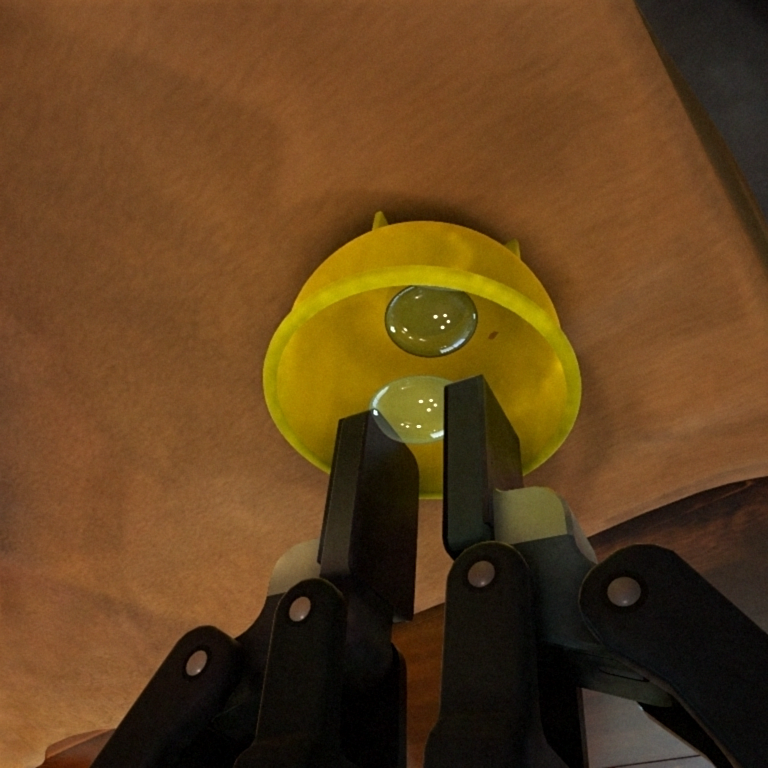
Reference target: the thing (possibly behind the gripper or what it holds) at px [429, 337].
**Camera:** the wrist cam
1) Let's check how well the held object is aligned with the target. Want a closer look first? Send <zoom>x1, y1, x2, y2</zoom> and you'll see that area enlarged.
<zoom>330, 270, 500, 440</zoom>
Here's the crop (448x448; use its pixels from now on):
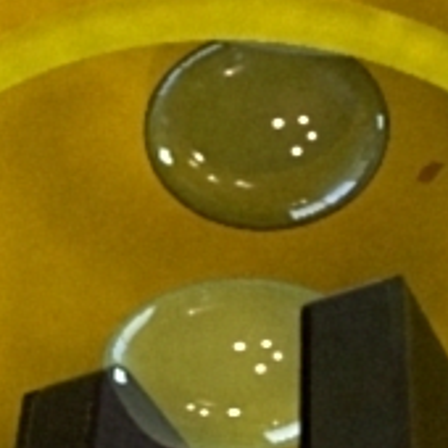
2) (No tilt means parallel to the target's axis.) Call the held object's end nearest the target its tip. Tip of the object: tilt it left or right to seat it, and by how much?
Right by 5°
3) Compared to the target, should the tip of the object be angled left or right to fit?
Right.
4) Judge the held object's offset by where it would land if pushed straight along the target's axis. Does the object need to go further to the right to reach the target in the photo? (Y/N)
Y
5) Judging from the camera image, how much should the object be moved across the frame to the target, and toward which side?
1.3 mm toward the right
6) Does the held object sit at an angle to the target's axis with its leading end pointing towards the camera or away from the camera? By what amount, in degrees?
Towards, 11 degrees
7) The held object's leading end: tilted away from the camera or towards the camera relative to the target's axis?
Towards
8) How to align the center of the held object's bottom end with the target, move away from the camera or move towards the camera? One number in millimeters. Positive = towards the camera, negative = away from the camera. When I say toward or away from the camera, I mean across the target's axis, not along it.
4.3
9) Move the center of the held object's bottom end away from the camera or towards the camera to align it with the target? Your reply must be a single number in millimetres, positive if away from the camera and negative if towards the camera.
-4.3
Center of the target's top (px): [262, 177]
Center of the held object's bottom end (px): [235, 338]
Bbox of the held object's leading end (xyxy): [106, 263, 365, 406]
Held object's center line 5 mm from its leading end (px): [237, 393]
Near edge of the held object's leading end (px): [242, 261]
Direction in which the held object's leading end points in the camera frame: [-0.01, -0.82, 0.58]
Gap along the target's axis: 14.5 mm
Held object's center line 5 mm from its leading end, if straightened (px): [232, 385]
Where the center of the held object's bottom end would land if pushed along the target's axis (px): [243, 215]
